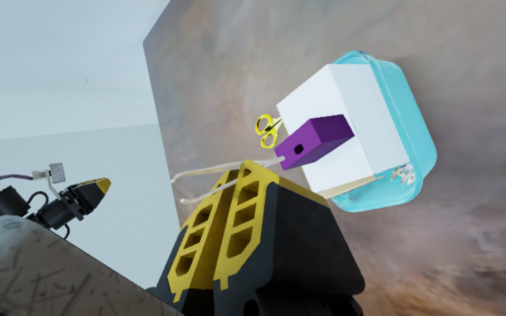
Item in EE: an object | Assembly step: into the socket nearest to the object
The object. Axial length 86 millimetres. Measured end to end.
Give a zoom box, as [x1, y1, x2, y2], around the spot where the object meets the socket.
[250, 60, 370, 180]
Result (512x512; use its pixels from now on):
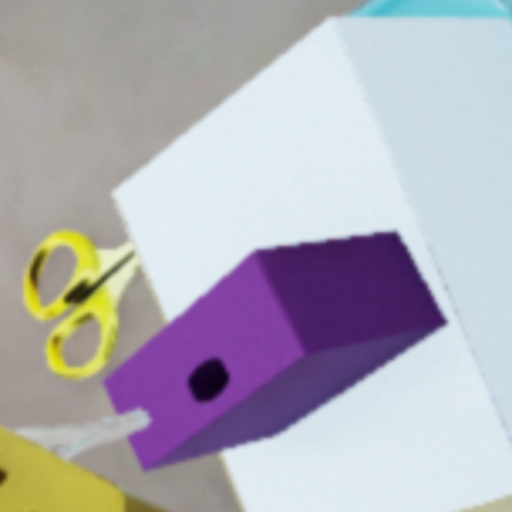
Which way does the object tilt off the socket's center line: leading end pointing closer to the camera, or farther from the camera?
farther
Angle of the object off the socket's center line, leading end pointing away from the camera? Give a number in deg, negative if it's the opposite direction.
20
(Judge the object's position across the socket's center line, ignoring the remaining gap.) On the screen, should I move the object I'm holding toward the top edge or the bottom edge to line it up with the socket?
top
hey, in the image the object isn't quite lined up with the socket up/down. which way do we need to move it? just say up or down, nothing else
up
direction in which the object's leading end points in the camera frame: [0.54, -0.14, 0.83]
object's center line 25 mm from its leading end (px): (51, 447)
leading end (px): (140, 420)
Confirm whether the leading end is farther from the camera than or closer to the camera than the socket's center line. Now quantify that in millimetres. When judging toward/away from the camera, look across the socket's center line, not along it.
closer, 12 mm
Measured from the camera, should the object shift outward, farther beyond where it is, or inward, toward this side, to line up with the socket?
Outward
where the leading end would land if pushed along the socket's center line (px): (267, 390)
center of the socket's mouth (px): (208, 380)
